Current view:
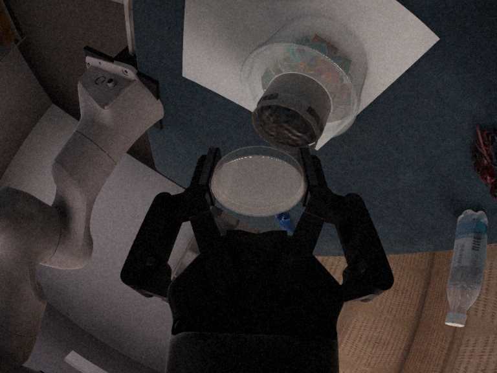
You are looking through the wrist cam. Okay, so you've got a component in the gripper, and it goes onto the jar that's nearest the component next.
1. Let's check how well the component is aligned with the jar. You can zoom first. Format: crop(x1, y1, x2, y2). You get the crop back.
crop(170, 50, 380, 260)
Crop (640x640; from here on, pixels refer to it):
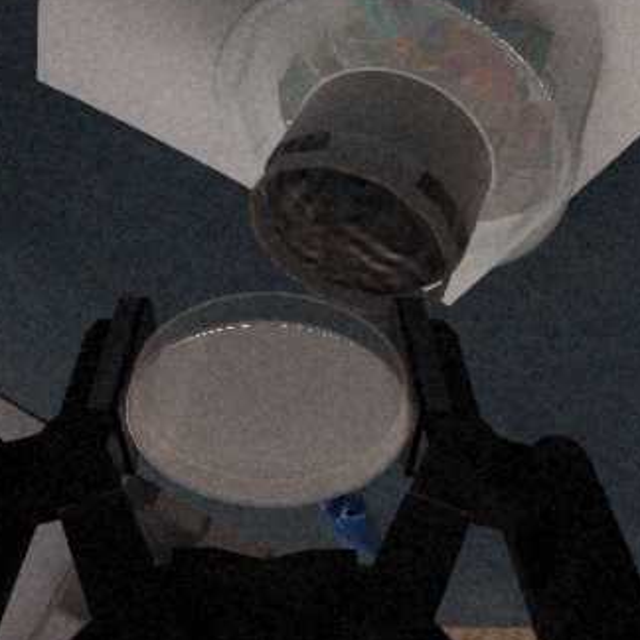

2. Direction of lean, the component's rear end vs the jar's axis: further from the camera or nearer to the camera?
Nearer

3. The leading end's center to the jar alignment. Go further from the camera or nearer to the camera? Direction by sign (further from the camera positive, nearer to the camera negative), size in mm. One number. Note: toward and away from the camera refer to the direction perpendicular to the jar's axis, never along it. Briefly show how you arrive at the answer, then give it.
Leading end at [269, 400], jar at [346, 245]
Gap along the axis ≈ 43.6 mm
Pushed straight on, it lands at [346, 251]
Its miss has a component of 5.3 px further from the camera
Scale that way ≈ 2.49 px/mm
Offset = 5.3 / 2.49 = 2.1 mm
Final answer: -2.1

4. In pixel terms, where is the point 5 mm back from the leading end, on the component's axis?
[268, 417]

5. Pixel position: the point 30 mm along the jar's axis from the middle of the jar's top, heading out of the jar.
[295, 343]

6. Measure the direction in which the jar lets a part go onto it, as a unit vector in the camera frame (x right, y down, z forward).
[0.44, -0.82, 0.36]

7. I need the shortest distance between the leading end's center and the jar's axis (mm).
2.2 mm
